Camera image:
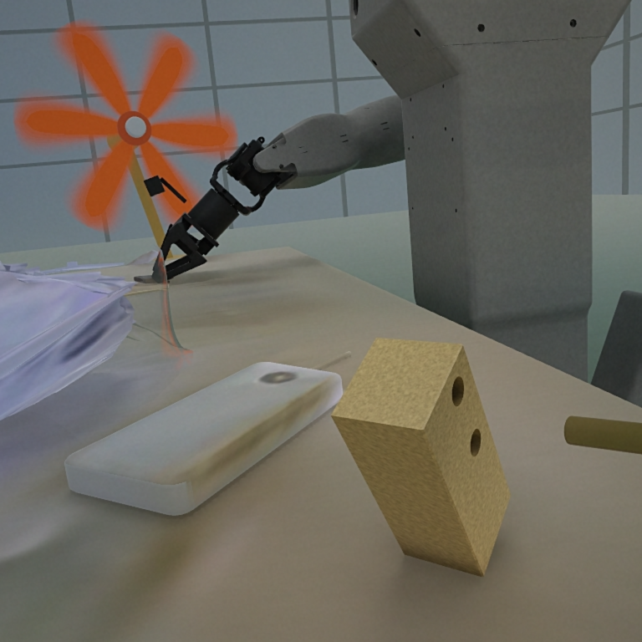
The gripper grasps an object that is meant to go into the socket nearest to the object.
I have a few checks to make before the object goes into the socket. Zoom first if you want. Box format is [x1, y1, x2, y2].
[372, 300, 642, 570]
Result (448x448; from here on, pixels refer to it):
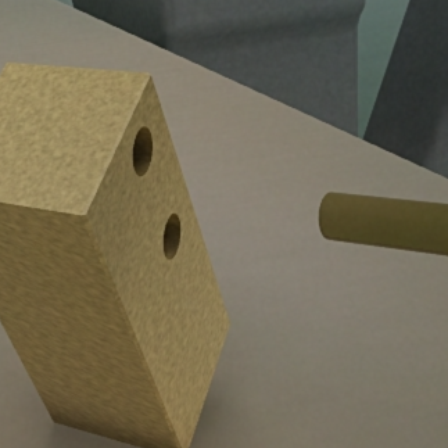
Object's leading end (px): (328, 215)
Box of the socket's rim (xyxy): [132, 126, 152, 176]
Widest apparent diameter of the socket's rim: 50 px
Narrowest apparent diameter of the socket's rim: 20 px
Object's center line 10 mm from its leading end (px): (398, 223)
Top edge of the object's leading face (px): (329, 191)
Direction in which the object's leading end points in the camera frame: [-0.70, 0.01, 0.71]
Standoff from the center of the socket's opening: 30 mm
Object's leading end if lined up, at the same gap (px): (332, 173)
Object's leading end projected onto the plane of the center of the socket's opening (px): (137, 188)
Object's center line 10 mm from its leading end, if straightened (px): (401, 225)
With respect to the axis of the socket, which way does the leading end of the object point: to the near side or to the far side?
Far side
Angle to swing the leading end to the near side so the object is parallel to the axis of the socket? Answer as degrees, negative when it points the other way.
11
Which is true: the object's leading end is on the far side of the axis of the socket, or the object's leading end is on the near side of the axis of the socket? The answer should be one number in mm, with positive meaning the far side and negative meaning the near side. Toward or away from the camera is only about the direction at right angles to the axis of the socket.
-1
